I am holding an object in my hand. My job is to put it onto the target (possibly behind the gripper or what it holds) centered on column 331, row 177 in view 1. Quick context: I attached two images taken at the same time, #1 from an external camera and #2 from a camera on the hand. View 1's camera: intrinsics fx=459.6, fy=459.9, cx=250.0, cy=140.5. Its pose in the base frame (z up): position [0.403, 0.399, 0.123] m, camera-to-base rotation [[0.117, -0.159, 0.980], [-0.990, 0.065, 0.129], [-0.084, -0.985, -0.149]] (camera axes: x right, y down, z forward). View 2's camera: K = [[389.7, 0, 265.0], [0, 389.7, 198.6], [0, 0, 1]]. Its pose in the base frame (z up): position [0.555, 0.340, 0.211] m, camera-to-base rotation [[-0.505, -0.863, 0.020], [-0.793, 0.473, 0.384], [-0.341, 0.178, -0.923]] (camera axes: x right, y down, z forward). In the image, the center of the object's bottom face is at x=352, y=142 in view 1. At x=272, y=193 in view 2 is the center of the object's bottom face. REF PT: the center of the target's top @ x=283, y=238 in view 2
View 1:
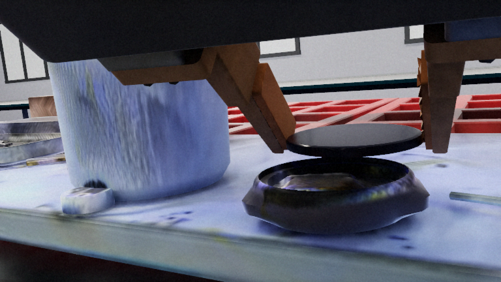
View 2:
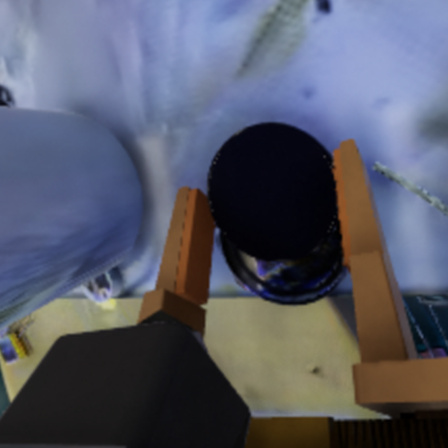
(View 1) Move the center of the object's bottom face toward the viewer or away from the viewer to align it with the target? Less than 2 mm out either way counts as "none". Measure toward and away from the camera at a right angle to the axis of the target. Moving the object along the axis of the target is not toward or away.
toward
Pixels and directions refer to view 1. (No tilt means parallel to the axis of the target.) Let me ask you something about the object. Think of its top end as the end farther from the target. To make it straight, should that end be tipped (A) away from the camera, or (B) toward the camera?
A
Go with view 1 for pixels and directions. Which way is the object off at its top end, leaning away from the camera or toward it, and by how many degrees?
Toward the camera, 2°
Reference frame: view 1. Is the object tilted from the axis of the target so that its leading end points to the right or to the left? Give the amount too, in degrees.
0°
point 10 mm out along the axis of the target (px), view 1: x=329, y=145
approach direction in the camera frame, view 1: [0.08, 0.99, 0.15]
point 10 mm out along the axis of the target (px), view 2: x=273, y=246
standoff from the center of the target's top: 8.1 mm
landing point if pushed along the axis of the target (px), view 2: x=280, y=189
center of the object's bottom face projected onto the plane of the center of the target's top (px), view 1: x=353, y=165
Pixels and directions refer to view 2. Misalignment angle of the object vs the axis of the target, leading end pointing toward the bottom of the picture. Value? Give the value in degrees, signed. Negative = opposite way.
-1
